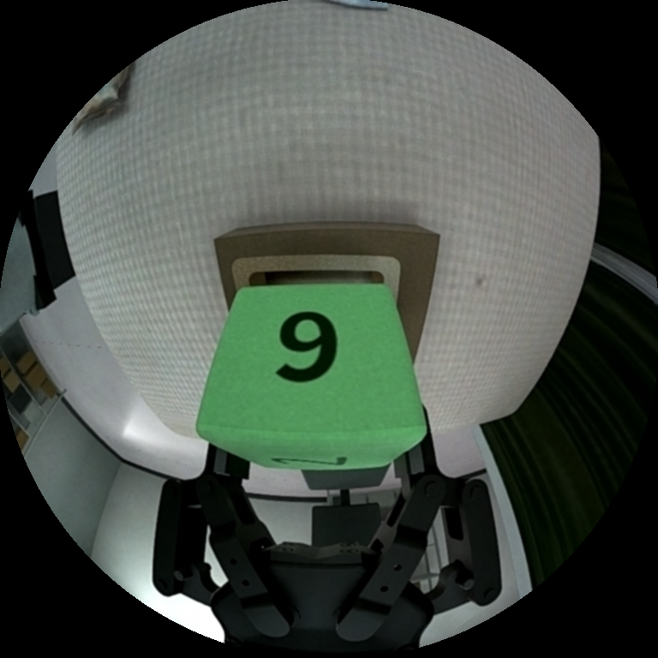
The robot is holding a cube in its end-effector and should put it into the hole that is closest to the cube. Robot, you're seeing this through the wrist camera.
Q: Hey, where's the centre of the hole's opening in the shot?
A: (318, 327)

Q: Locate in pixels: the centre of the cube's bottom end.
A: (318, 330)

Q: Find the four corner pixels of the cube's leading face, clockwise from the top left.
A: (238, 286), (391, 279), (374, 361), (270, 364)

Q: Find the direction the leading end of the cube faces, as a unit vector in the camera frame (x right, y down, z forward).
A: [-0.02, -0.76, 0.65]

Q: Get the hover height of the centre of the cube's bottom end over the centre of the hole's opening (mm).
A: 12

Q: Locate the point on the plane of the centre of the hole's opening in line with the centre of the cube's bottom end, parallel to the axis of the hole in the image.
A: (318, 319)

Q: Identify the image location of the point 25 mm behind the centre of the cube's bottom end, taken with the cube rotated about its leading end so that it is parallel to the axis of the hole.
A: (317, 360)

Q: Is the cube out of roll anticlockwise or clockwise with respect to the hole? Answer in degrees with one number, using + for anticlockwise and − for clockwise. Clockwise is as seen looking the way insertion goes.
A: 1

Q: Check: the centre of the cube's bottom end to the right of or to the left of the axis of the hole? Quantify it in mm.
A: 0 mm

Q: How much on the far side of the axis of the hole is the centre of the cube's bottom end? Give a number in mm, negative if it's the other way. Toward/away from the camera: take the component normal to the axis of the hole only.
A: -5

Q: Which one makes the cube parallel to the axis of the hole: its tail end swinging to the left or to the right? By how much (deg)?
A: 1° left

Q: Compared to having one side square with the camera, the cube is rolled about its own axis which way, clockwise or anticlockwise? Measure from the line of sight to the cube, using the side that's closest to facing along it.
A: anticlockwise

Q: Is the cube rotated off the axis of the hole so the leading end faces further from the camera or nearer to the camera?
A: nearer

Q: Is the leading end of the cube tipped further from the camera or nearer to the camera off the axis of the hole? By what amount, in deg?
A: 16° nearer
